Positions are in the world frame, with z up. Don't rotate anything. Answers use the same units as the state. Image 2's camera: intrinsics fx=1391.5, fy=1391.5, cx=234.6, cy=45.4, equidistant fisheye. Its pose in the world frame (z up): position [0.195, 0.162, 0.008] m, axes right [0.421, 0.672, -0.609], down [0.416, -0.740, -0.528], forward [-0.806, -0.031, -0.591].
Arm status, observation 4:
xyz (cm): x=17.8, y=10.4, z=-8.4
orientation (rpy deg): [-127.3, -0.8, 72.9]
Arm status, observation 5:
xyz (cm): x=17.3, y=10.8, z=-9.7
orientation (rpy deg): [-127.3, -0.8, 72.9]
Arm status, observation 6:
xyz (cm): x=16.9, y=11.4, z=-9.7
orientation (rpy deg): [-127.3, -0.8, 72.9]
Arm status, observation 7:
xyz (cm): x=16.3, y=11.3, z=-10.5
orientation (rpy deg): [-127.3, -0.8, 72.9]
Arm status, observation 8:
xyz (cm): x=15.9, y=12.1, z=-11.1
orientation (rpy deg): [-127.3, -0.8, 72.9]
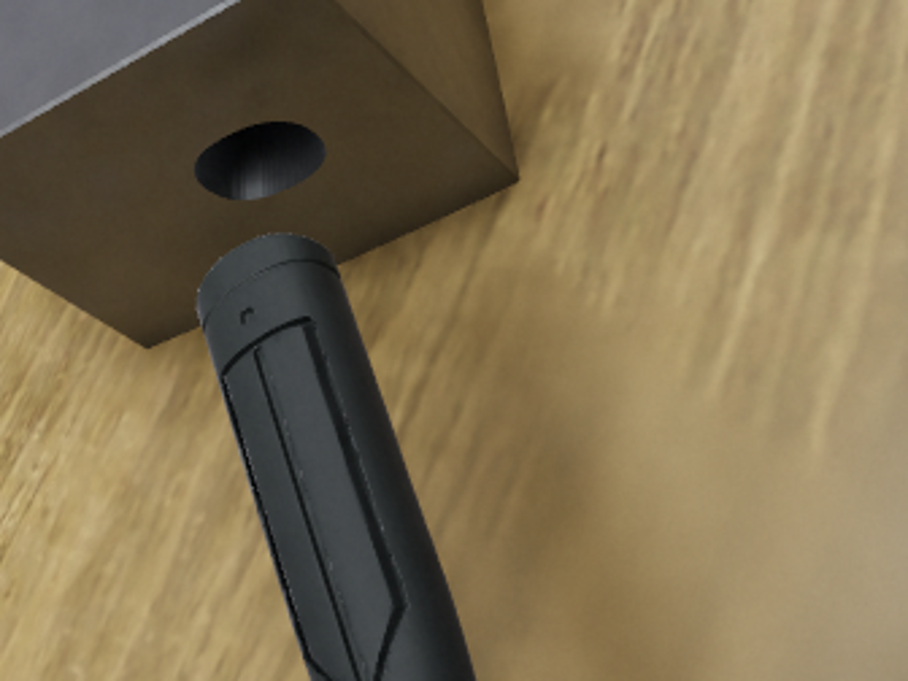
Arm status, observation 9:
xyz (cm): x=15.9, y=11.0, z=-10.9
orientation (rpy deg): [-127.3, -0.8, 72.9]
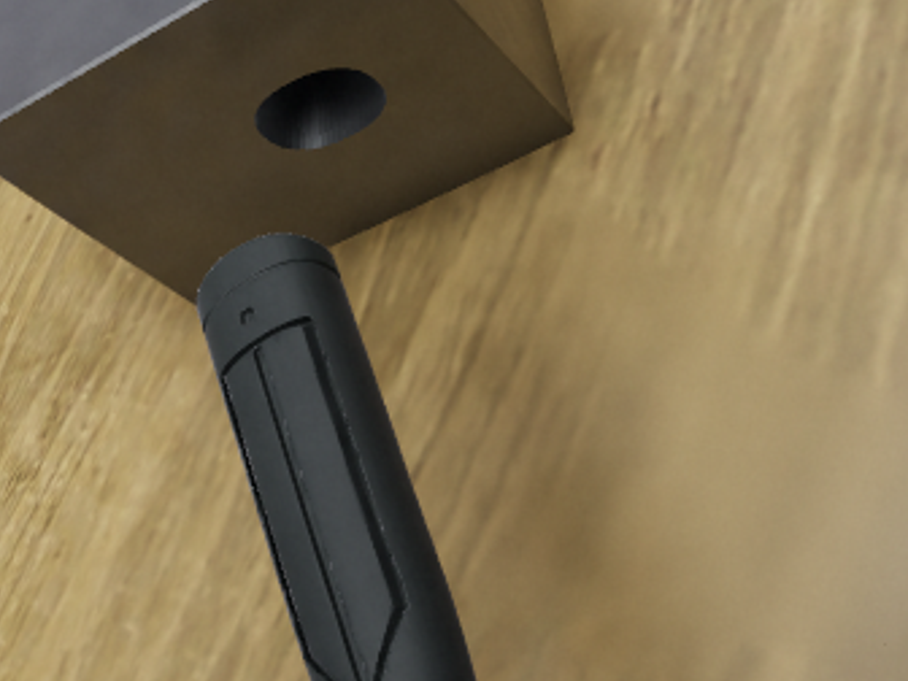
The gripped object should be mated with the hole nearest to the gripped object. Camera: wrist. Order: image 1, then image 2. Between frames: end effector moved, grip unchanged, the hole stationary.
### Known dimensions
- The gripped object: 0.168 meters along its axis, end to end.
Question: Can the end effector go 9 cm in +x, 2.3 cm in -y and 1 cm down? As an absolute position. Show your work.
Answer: Now at x=15.9, y=11.0, z=-10.9
Move by x=9.0, y=-2.3, z=-1.0
x: 15.9 + 9.0 = 24.9
y: 11.0 - 2.3 = 8.7
z: -10.9 - 1.0 = -11.9
Answer: x=24.9, y=8.7, z=-11.9
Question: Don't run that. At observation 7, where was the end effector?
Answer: x=16.3, y=11.3, z=-10.5
